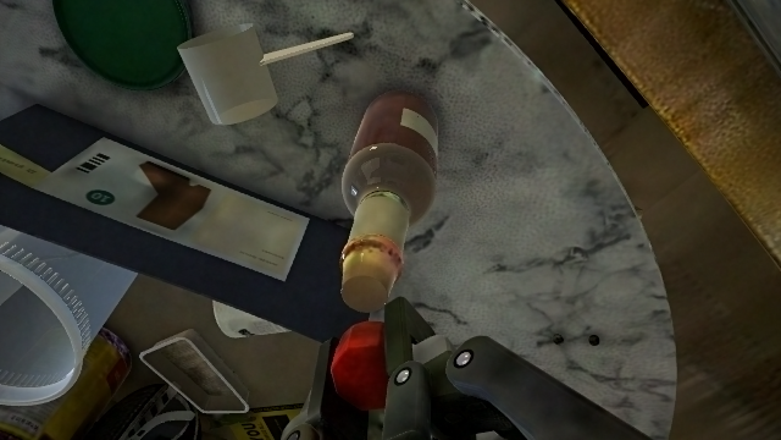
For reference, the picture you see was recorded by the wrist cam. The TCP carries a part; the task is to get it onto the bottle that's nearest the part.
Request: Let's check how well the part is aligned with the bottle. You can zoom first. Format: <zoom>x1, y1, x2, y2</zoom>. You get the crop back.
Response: <zoom>250, 230, 460, 440</zoom>
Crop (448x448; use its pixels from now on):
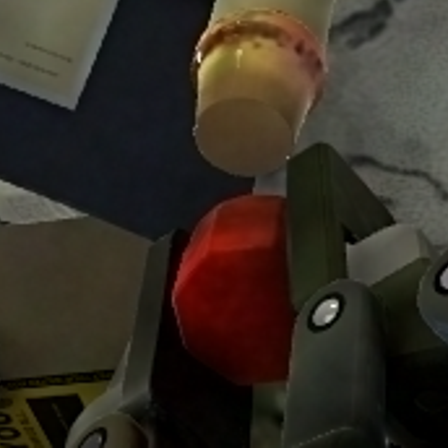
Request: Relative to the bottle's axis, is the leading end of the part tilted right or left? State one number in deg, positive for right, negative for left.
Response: 0
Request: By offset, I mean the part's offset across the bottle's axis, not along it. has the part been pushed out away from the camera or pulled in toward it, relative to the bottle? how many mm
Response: pushed out away from the camera, 1.5 mm
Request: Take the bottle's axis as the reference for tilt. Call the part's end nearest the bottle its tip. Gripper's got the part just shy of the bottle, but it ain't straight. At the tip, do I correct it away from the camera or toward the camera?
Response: Toward
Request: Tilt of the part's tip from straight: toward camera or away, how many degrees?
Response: Away, 12°
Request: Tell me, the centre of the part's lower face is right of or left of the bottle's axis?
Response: Right
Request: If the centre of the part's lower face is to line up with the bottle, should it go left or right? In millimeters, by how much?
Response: 7.3 mm left
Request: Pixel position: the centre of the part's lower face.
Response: (264, 261)
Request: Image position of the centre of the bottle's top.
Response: (244, 138)
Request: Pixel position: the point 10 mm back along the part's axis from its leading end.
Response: (258, 299)
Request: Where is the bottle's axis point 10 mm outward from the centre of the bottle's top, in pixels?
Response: (235, 175)
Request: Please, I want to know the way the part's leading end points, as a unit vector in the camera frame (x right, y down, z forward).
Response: [0.06, -0.33, 0.94]
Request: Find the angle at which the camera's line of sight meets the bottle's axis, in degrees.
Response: 40
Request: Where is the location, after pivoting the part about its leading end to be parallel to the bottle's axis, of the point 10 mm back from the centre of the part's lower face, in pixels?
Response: (255, 310)
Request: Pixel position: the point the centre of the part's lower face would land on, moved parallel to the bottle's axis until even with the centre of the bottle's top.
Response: (282, 152)
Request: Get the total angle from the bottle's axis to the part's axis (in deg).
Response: 12
